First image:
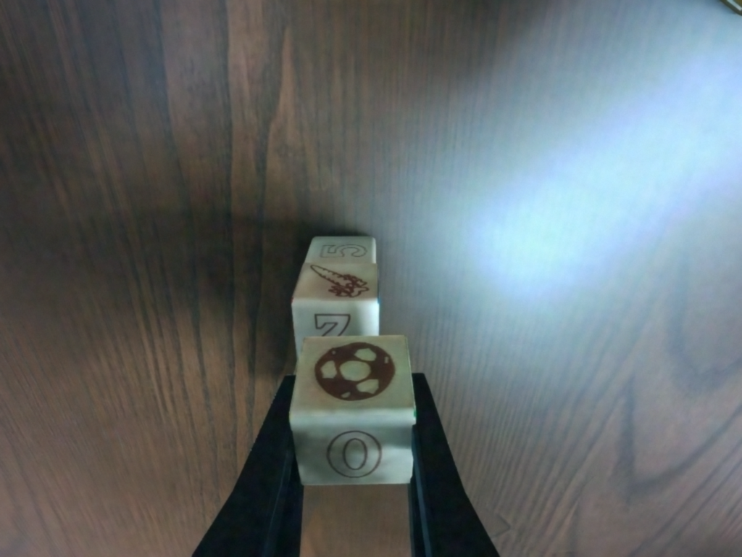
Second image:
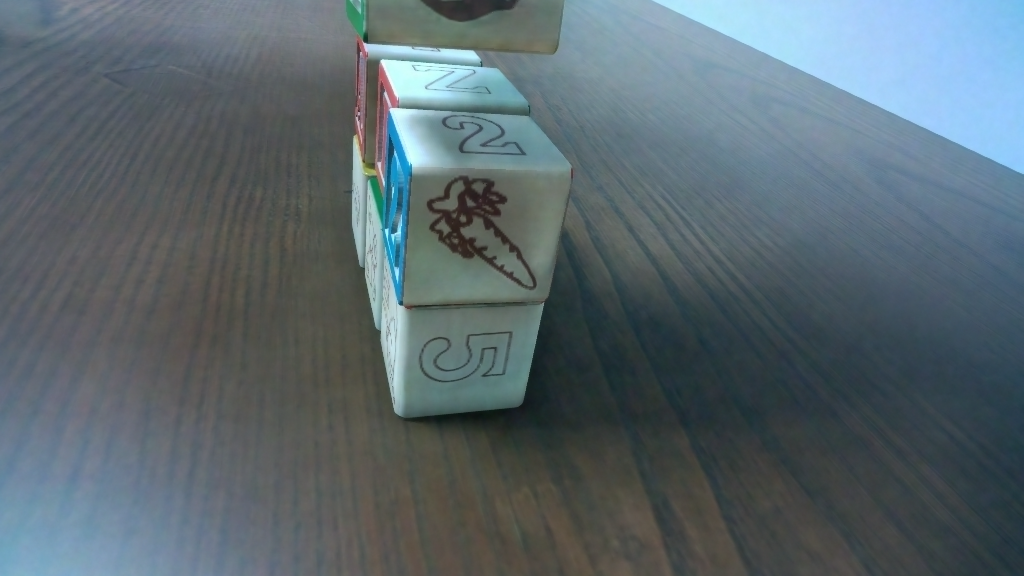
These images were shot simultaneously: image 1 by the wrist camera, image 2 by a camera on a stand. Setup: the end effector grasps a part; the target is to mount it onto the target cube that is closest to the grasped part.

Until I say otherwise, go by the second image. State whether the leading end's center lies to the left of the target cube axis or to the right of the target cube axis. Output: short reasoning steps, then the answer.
Leading end at [444, 36], target cube at [476, 134]
Gap along the axis ≈ 17.1 mm
Pushed straight on, it lands at [436, 132]
Its miss has a component of 40.6 px left
Scale that way ≈ 5.37 px/mm
Offset = 40.6 / 5.37 = 7.6 mm
So: Left
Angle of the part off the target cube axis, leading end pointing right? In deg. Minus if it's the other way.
+2
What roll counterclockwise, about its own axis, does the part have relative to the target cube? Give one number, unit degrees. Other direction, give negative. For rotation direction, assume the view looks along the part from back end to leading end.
+1
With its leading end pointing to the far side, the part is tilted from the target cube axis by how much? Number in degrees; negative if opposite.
-4
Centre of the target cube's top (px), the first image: [336, 336]
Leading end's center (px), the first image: [356, 369]
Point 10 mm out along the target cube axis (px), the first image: [333, 354]
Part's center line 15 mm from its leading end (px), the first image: [355, 407]
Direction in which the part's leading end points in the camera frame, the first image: [-0.01, -0.55, 0.84]
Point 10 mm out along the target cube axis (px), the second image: [483, 81]
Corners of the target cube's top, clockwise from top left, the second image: [387, 104], [529, 113], [576, 168], [407, 162]
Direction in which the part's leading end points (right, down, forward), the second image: [-0.11, 0.87, 0.48]
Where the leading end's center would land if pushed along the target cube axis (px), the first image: [358, 336]
